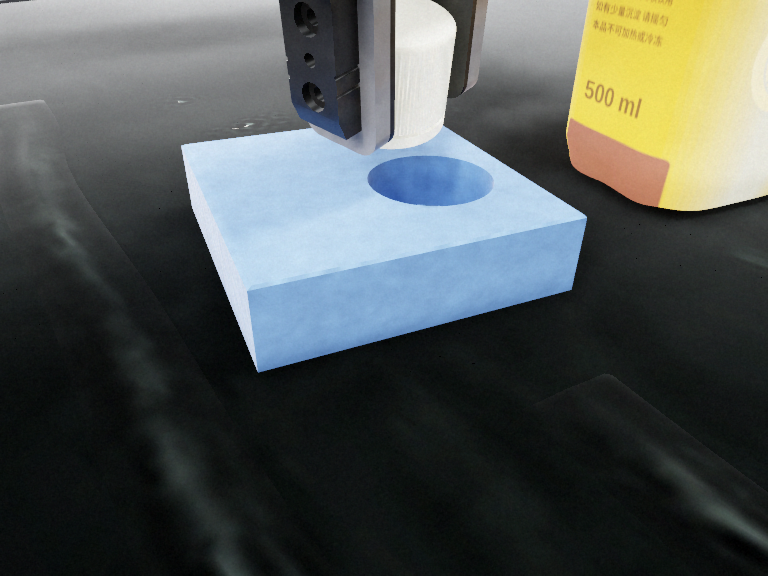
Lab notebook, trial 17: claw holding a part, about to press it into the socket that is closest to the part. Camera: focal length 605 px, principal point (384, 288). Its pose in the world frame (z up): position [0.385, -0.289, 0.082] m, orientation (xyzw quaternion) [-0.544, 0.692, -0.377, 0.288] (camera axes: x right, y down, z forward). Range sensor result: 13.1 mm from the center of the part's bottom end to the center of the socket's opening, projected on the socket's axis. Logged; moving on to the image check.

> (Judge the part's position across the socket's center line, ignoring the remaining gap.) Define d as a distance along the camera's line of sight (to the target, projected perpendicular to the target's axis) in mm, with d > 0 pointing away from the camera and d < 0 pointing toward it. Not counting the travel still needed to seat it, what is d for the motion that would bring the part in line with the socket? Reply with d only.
-8.7
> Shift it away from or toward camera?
Toward
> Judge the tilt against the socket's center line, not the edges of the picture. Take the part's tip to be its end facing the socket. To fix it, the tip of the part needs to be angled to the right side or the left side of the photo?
It needs to be angled to the right side.
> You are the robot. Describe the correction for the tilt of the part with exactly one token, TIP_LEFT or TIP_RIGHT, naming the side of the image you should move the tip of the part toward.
TIP_RIGHT
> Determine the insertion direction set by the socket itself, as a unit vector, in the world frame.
[0.00, 0.00, -1.00]
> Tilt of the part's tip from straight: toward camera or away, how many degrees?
Away, 15°
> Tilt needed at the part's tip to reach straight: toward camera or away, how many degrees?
Toward, 15°
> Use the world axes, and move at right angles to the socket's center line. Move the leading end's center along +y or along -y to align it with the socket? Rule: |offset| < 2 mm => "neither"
-y
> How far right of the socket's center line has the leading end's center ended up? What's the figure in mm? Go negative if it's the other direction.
-11.7
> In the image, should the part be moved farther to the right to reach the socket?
Yes
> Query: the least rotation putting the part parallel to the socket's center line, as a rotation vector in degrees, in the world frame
[1, 15, 0]
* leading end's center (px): (386, 115)
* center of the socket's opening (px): (430, 178)
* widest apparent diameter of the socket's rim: 127 px
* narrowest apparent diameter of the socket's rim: 50 px
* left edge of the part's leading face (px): (330, 111)
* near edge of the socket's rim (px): (431, 206)
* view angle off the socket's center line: 67°
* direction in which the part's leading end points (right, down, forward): [-0.05, 0.66, 0.75]
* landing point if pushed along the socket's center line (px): (386, 164)
